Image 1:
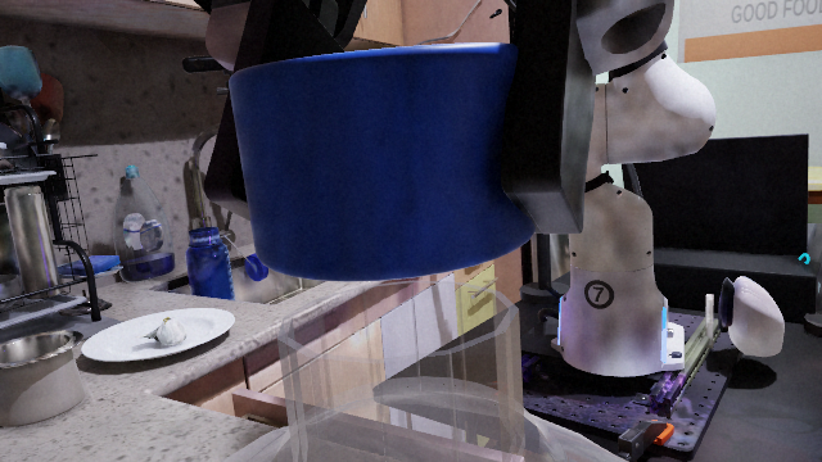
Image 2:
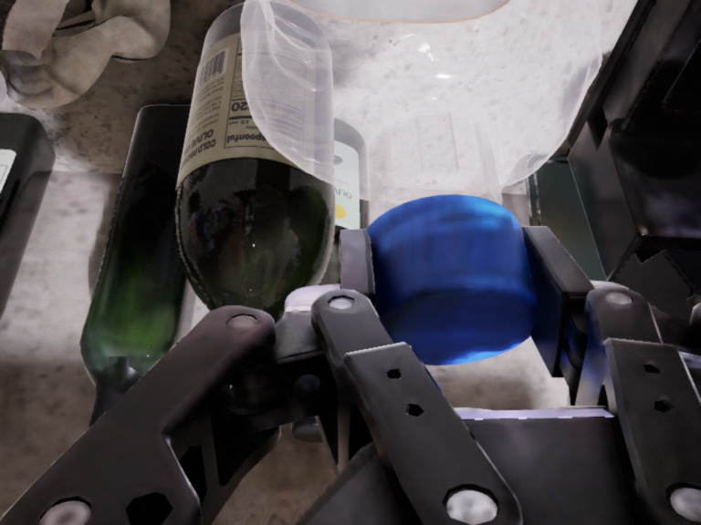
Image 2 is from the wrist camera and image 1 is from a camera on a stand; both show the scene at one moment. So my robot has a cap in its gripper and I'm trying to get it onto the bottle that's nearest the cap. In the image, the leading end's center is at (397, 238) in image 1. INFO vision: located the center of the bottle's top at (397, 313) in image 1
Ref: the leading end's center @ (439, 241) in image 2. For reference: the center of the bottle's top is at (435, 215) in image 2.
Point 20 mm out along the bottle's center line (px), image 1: (386, 183)
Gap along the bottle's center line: 11.1 mm
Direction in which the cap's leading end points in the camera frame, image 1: [0.09, 0.97, 0.23]
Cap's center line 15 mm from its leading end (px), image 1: (387, 140)

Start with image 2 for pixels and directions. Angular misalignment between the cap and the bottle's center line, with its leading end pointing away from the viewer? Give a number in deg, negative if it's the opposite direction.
-3

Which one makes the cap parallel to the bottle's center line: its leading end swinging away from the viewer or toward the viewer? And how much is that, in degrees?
3° away
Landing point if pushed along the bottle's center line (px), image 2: (435, 209)
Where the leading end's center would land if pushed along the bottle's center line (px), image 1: (403, 308)
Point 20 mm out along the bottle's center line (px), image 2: (442, 275)

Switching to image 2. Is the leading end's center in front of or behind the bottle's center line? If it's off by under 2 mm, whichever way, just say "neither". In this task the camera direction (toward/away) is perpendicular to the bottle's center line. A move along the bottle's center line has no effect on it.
In front
